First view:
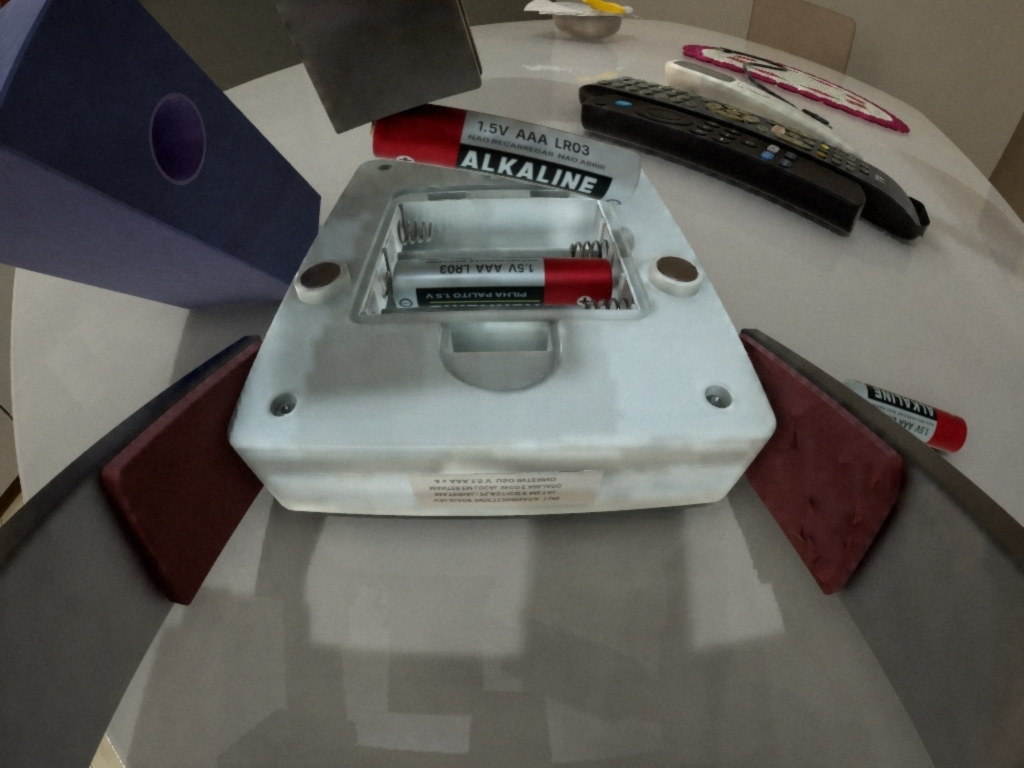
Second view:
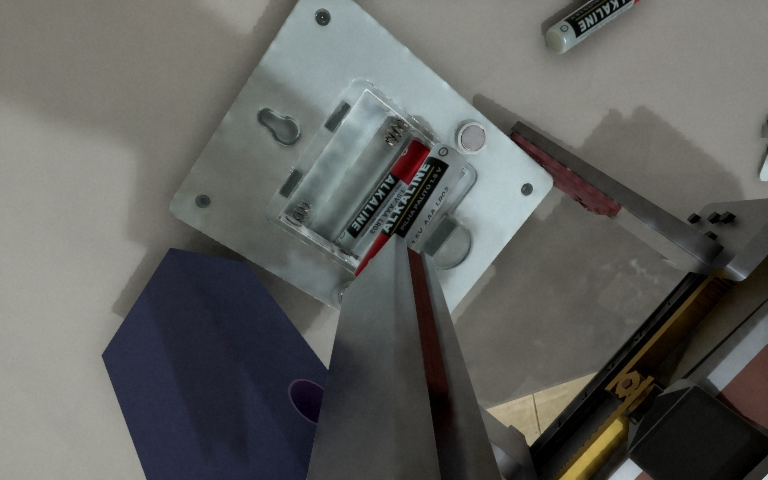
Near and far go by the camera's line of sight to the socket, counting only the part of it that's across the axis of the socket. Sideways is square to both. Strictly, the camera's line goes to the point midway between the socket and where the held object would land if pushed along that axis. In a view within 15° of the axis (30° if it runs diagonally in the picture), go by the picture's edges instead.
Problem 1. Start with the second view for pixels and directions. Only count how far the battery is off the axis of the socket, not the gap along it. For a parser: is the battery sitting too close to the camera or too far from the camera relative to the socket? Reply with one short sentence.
It is too far from the camera.
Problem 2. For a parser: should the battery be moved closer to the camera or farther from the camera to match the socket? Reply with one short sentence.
It should be moved closer to the camera.
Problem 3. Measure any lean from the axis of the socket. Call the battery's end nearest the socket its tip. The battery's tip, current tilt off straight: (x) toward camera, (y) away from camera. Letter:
x
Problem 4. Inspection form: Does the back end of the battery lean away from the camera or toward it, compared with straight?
The back end leans 13° away from the camera.
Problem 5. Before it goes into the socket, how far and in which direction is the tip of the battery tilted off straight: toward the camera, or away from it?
13° toward the camera
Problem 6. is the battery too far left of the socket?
yes
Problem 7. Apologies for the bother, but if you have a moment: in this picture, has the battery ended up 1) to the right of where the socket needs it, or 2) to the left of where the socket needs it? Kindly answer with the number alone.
2
